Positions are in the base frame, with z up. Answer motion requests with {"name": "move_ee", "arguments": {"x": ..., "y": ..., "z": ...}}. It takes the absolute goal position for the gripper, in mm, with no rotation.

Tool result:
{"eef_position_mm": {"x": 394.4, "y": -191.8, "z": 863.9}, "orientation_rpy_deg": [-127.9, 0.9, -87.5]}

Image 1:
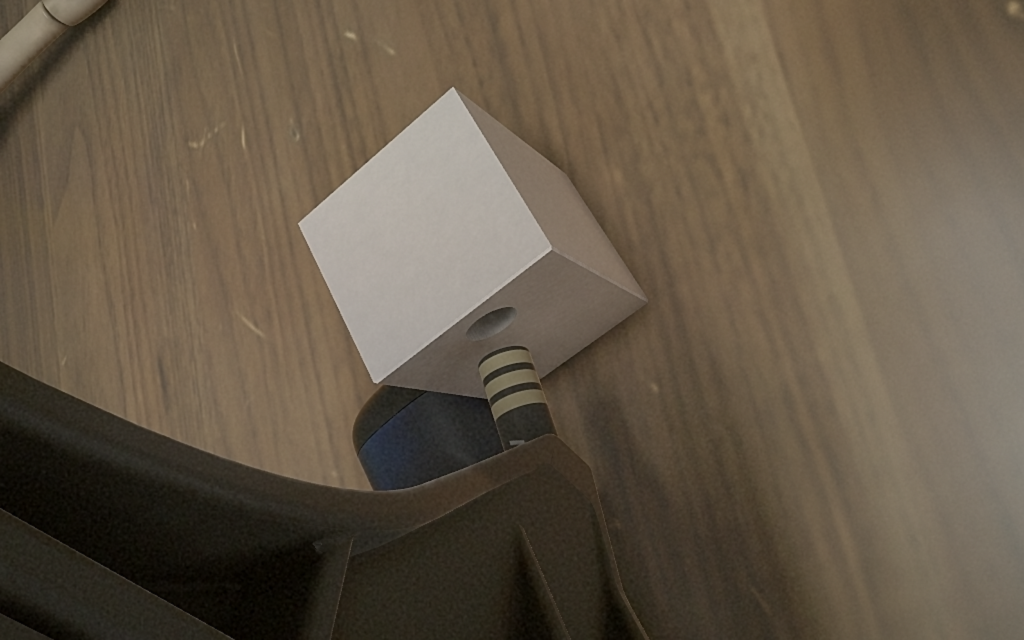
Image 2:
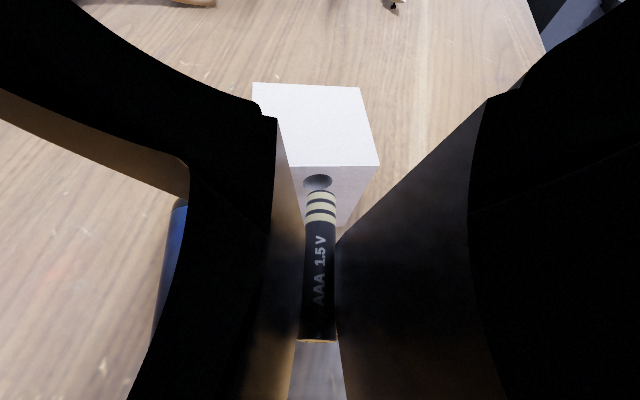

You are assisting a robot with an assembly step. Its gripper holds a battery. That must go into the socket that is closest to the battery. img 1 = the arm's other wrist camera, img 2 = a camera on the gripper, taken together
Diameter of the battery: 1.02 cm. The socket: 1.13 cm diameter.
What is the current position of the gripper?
{"x": 394.4, "y": -191.8, "z": 863.9}
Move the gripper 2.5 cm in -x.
{"name": "move_ee", "arguments": {"x": 369.4, "y": -191.8, "z": 863.9}}
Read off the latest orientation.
[-127.9, 0.9, -87.5]
